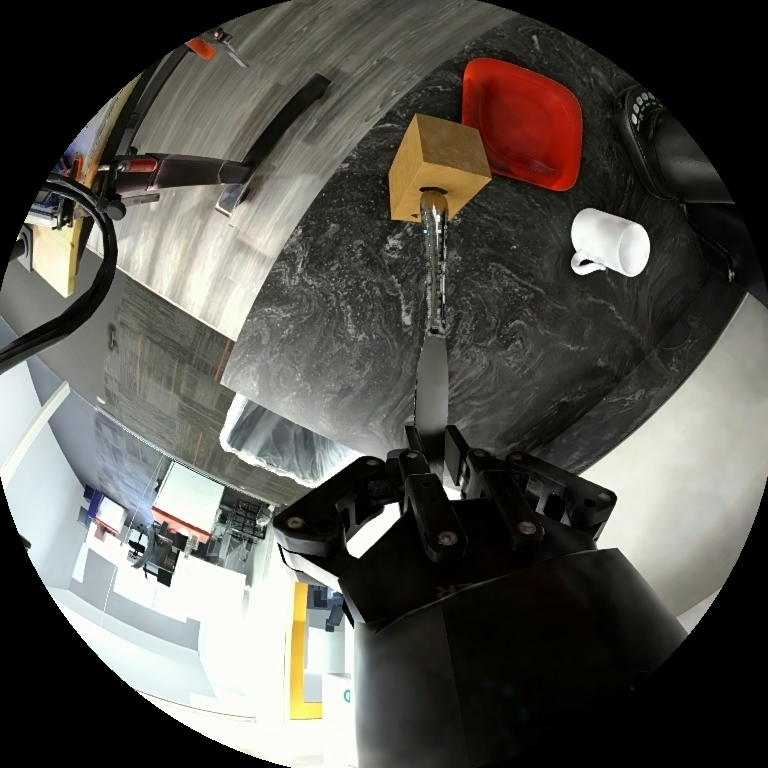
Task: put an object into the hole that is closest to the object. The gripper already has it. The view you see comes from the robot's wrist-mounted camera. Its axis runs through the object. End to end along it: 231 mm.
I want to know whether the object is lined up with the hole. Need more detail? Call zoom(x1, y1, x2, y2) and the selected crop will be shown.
zoom(360, 170, 490, 300)
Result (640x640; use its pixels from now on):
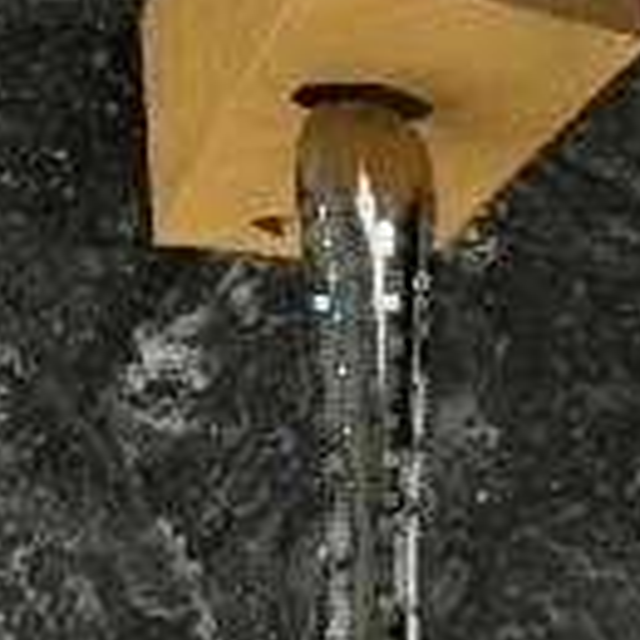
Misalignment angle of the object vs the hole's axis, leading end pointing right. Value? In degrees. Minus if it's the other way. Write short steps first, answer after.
Leading end at [362, 106]
50 mm back along its center line: [372, 356]
If it were straight, that would be at [393, 380]
The difference has a component of 18.9 px left
At about 6.97 px/mm, that's 18.9 / 6.97 = 2.7 mm
Its rear end leans asin(2.7 / 50) = 3° that way, so its leading end points right
Answer: +3
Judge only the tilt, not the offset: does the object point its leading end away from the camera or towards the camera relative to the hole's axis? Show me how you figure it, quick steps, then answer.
If it were straight, the object would be seen about 55° from end-on
It's seen about 47° from end-on
Its rear end leans 55 - 47 = 8° towards the camera, so its leading end points away from the camera
Answer: Away
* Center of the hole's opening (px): [362, 102]
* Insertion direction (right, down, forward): [-0.04, -1.00, -0.09]
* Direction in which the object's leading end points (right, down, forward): [0.05, -1.00, 0.05]
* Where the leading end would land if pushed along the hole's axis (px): [362, 102]
